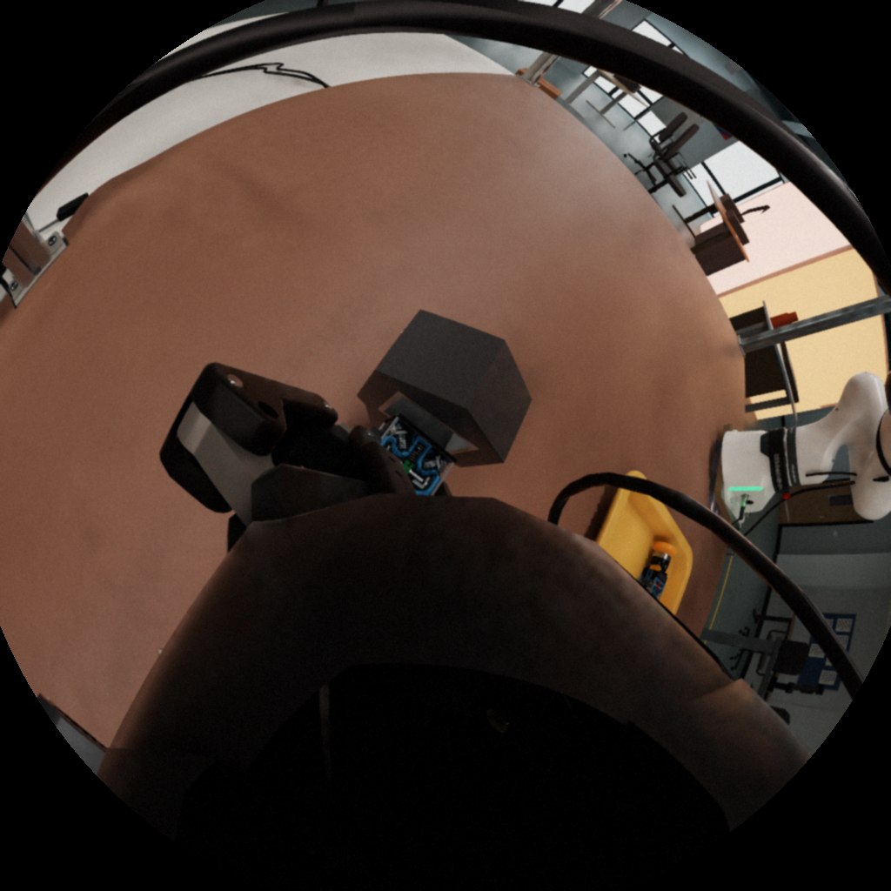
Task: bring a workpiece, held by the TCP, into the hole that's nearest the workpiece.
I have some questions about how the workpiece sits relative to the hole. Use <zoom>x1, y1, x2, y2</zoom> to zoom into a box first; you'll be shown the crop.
<zoom>330, 350, 510, 530</zoom>
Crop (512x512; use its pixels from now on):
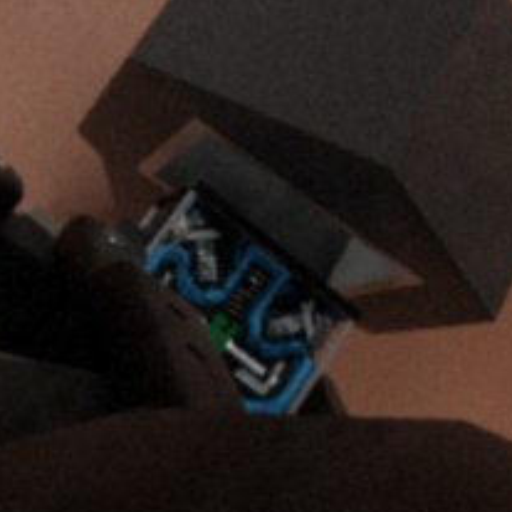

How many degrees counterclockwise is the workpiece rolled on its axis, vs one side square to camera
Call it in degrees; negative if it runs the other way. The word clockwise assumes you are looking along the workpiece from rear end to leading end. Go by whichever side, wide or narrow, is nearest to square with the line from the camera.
-14

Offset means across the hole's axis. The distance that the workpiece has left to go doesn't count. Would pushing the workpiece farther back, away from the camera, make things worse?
Yes

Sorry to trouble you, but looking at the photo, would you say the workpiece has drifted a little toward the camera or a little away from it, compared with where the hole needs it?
away

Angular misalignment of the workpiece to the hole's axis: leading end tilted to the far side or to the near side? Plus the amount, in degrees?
Near side, 3°

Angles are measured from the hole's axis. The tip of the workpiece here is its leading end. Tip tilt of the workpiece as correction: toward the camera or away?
As correction, the tip should be tilted 3° away from the camera.

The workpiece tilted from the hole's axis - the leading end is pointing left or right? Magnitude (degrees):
Right, 5°

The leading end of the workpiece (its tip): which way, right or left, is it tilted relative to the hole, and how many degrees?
Right, 5°
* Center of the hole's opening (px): [270, 221]
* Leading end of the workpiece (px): [254, 252]
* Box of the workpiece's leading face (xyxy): [157, 178, 363, 312]
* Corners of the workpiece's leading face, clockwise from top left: [157, 198], [199, 178], [363, 312], [300, 312]
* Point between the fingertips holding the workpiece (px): [194, 338]
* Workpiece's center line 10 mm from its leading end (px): [223, 297]
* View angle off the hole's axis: 70°
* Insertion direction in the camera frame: [0.45, -0.83, 0.32]
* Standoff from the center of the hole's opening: 5.5 mm
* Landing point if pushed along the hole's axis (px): [269, 227]
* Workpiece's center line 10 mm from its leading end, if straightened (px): [227, 299]
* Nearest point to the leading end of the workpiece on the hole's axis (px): [256, 247]
